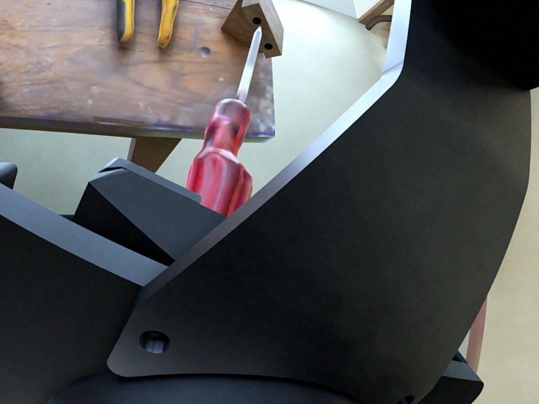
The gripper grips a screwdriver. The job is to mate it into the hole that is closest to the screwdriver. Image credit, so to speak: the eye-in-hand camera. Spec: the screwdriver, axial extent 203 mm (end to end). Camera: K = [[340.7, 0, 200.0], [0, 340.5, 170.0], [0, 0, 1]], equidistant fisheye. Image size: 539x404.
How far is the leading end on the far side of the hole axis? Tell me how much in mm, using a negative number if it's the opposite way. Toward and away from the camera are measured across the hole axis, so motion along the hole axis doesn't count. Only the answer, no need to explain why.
+2.4
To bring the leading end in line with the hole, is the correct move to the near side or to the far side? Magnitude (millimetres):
Near side, 2.4 mm
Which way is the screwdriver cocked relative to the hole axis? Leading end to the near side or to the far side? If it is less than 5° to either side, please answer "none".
Far side
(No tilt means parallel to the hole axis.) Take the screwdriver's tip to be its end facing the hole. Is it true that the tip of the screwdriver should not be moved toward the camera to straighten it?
No
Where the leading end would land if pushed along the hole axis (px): [260, 24]
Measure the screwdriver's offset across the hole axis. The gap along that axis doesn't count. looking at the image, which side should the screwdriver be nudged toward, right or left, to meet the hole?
left
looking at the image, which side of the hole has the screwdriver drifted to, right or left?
right
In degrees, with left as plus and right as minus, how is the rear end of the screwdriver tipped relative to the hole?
+3.5°
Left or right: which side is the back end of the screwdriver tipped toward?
Left
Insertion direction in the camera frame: [0.21, -0.85, 0.49]
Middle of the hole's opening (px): [256, 20]
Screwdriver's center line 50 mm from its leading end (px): [249, 63]
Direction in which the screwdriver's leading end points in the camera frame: [0.27, -0.77, 0.59]
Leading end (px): [259, 27]
